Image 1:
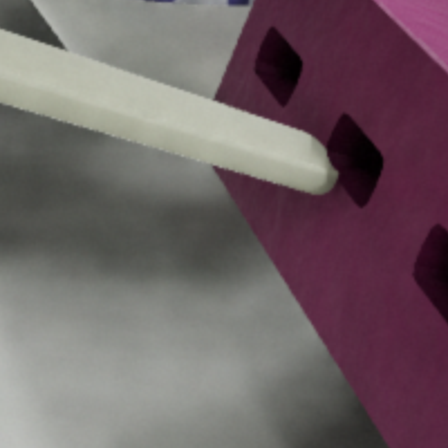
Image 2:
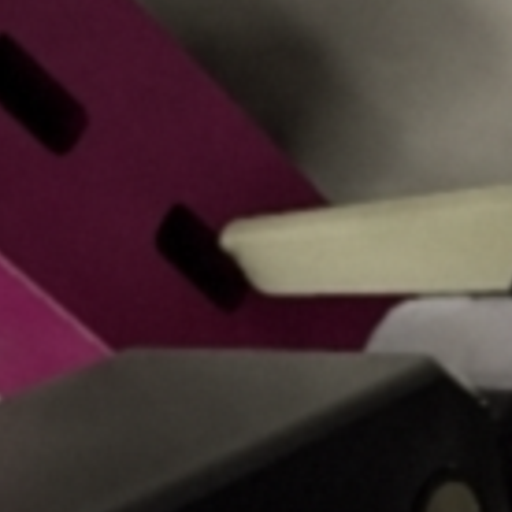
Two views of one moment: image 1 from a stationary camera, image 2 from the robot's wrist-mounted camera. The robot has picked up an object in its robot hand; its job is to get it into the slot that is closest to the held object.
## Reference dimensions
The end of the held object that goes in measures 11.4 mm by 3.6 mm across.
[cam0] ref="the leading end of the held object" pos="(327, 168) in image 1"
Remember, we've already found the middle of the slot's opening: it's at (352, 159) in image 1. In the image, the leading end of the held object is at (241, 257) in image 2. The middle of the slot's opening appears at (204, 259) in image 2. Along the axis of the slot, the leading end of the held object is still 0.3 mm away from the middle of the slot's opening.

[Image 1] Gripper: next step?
Swing the object's rear end 3° down in the image, pivoting on its leading end. Twist it 5° counterclockwise, as seen from its rear end. Shift the object 2 mm up in the image and 5 mm closer to the camera. Then slide it straight in.
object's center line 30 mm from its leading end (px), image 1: (91, 93)
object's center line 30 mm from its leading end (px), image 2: (428, 245)
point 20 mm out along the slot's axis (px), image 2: (320, 239)
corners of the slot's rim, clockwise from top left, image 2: (176, 196), (257, 274), (232, 320), (148, 242)
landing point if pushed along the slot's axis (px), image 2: (240, 258)
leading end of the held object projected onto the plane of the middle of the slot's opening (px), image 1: (329, 169)
